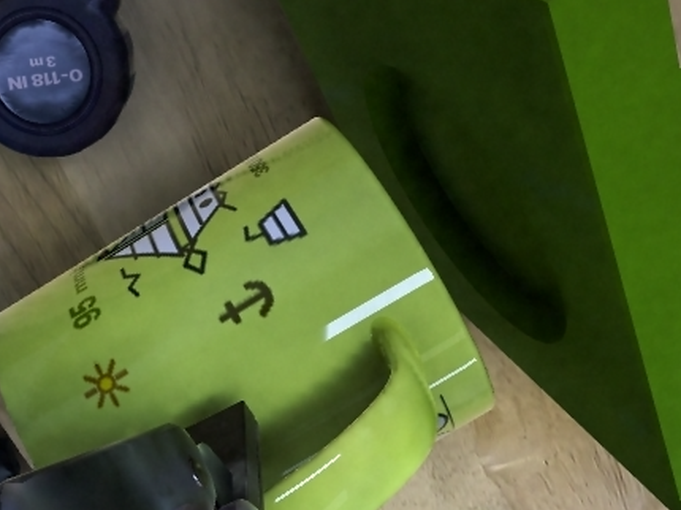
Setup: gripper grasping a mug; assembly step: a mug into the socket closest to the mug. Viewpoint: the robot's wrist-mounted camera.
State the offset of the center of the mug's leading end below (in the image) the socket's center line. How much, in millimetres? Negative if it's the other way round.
4
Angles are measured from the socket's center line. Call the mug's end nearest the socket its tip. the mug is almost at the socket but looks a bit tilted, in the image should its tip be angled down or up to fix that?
its tip should be angled up.
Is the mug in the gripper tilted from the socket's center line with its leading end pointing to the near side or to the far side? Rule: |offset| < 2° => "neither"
near side
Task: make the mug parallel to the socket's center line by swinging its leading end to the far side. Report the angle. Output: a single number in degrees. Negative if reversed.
4
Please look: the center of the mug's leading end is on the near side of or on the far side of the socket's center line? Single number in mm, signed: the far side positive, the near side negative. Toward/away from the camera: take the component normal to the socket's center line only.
-13
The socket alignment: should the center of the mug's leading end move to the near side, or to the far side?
far side
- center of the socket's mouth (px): (458, 207)
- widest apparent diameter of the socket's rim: 333 px
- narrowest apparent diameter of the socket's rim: 90 px
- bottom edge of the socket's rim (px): (551, 344)
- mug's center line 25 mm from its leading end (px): (316, 313)
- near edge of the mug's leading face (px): (424, 249)
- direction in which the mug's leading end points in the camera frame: [0.85, -0.51, -0.14]
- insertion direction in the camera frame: [0.83, -0.56, -0.07]
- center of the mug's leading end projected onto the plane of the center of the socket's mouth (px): (478, 212)
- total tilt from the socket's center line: 5°
